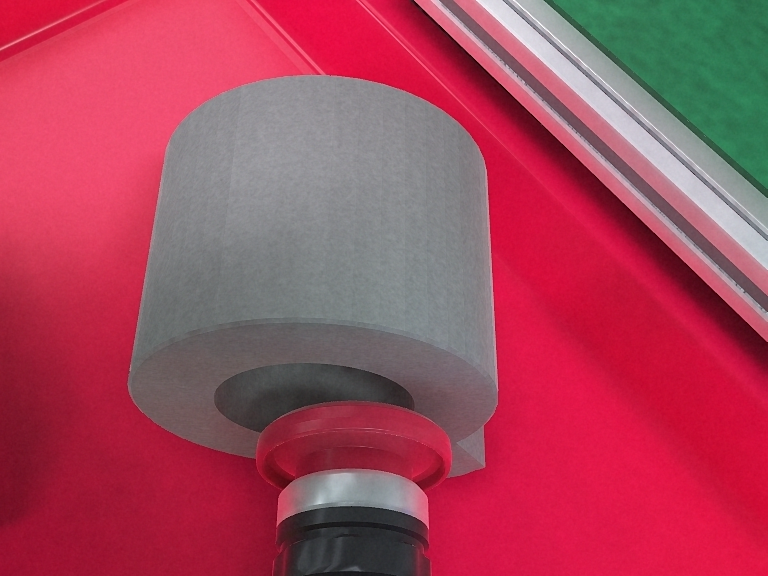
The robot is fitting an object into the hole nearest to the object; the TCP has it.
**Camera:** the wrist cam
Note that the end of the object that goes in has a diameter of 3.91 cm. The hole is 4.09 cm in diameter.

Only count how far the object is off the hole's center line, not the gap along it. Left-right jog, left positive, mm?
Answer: 8.4 mm

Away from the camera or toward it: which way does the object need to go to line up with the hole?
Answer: toward

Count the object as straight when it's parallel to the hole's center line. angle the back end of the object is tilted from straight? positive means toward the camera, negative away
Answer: +3.5°
